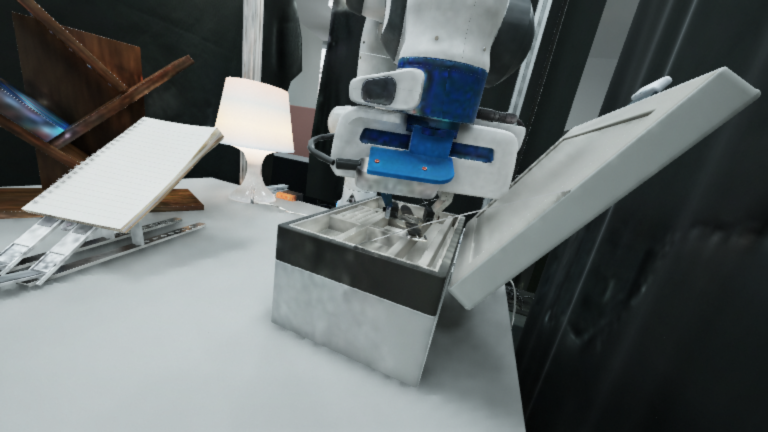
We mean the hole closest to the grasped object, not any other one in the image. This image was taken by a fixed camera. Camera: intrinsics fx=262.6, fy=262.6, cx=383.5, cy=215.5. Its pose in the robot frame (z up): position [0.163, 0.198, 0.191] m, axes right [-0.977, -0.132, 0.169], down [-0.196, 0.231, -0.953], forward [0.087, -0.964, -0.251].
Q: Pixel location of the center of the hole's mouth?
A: (396, 222)
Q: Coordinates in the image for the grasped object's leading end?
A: (408, 224)
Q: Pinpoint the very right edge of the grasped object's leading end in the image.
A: (422, 227)
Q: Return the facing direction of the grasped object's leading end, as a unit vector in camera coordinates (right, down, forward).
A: [-0.16, 0.95, 0.27]
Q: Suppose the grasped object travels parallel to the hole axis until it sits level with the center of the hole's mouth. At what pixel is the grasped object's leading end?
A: (408, 226)
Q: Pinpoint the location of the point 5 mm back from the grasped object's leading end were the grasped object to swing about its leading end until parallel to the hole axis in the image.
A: (409, 220)
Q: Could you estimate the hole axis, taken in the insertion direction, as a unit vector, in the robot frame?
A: [0.00, 0.00, -1.00]
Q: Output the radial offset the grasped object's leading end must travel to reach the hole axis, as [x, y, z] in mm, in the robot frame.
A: [15.4, -6.0, 0.0]
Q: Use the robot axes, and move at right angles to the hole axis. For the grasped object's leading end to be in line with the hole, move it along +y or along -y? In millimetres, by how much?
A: Hard to tell from this view: somewhere between 23.0 mm -y and 3.0 mm -y. A closer look or another angle would help.
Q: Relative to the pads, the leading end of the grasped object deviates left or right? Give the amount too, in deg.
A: Hard to tell from this view: somewhere between 10 deg left and 25 deg right. A closer look or another angle would help.
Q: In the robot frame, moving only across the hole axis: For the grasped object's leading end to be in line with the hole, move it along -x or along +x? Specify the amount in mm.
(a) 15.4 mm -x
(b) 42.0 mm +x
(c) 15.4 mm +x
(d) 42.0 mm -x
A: c
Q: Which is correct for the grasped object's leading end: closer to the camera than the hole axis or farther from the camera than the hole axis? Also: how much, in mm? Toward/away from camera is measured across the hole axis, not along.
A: Unclear from this view: somewhere between 21.0 mm closer and 1.0 mm closer. A closer look or another angle would help.
